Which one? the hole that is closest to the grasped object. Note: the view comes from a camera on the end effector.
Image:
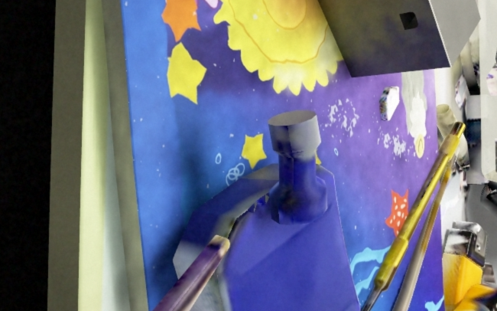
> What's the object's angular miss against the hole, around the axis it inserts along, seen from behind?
16 degrees clockwise
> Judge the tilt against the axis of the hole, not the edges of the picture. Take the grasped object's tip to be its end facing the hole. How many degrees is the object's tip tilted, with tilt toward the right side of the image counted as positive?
-2°
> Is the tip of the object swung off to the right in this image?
No.
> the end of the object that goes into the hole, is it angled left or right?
left
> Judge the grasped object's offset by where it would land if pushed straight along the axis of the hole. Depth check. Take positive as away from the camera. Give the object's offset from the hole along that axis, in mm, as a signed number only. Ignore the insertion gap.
+4.9
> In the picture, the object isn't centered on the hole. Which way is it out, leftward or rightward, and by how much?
Leftward, 3.4 mm
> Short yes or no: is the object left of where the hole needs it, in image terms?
Yes
